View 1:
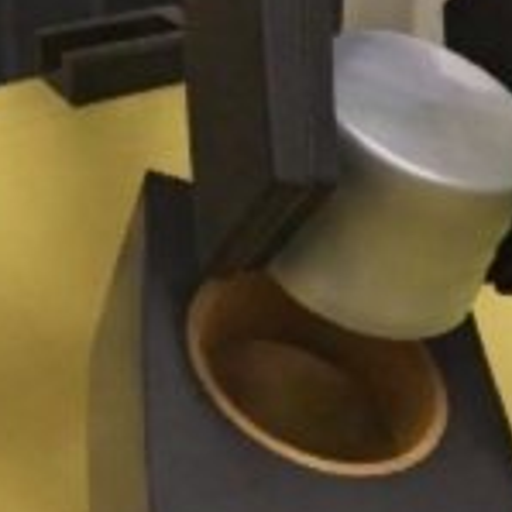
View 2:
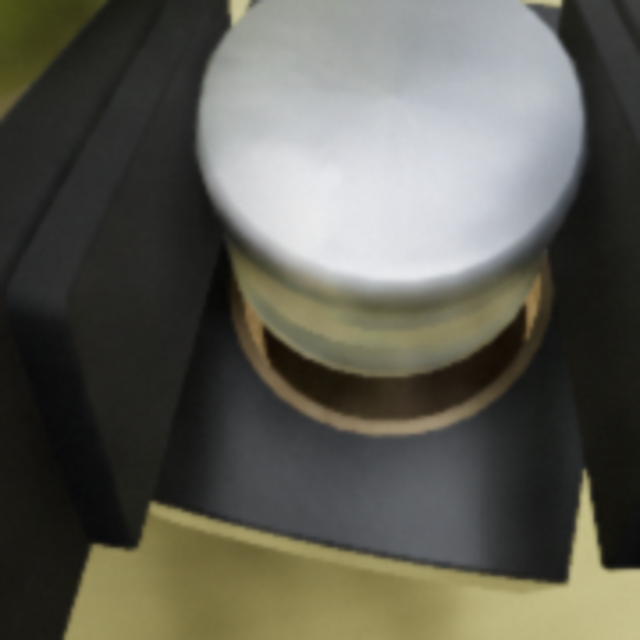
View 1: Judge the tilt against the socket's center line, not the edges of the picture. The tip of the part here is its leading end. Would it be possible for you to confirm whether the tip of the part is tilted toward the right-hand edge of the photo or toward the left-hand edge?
It is tilted toward the right-hand edge.

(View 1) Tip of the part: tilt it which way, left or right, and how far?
3° to the left

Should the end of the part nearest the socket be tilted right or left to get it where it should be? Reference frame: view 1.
left

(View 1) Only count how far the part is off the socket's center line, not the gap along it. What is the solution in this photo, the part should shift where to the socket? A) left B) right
B

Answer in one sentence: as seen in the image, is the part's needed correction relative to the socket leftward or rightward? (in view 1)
Its needed correction is rightward.

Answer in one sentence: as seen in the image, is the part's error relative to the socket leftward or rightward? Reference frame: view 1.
Its error is leftward.

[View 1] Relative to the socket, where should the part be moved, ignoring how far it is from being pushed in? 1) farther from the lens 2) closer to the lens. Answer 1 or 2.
2
